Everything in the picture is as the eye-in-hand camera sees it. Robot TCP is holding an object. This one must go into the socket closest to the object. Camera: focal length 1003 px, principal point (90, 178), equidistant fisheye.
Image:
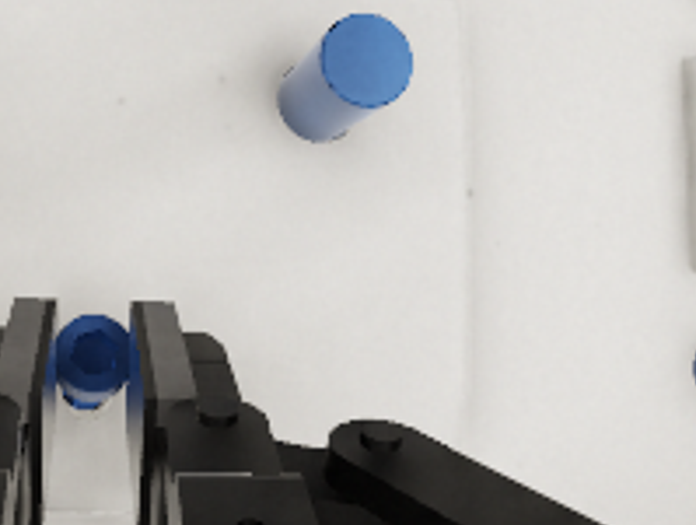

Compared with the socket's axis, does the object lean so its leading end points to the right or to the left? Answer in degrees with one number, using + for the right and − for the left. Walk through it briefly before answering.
Leading end at (83, 389)
20 mm back along its center line: (90, 366)
If it were straight, that would be at (83, 402)
The difference has a component of 7.4 px to the right
At about 6.19 px/mm, that's 7.4 / 6.19 = 1.2 mm
Its back end leans asin(1.2 / 20) = 3° that way, so its leading end points to the left
Answer: -3
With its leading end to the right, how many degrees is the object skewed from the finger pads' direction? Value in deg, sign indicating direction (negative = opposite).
-3
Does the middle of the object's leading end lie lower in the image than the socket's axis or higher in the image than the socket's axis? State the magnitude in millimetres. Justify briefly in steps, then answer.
Leading end at (83, 389), socket at (88, 397)
Gap along the axis ≈ 9.5 mm
Pushed straight in, it lands at (84, 384)
Its miss has a component of 13.2 px toward the top of the picture
Scale that way ≈ 5.18 px/mm
Offset = 13.2 / 5.18 = 2.5 mm
Answer: Higher, 2.5 mm
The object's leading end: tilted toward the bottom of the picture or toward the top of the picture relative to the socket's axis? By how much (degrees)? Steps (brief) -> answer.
Leading end at (83, 389)
20 mm back along its center line: (90, 366)
If it were straight, that would be at (83, 402)
The difference has a component of 35.0 px toward the top of the picture
At about 6.12 px/mm, that's 35.0 / 6.12 = 5.7 mm
Its back end leans asin(5.7 / 20) = 17° that way, so its leading end points toward the bottom of the picture
Answer: Down, 17°
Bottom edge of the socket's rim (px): (88, 420)
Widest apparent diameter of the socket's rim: 47 px
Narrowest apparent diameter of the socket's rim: 46 px
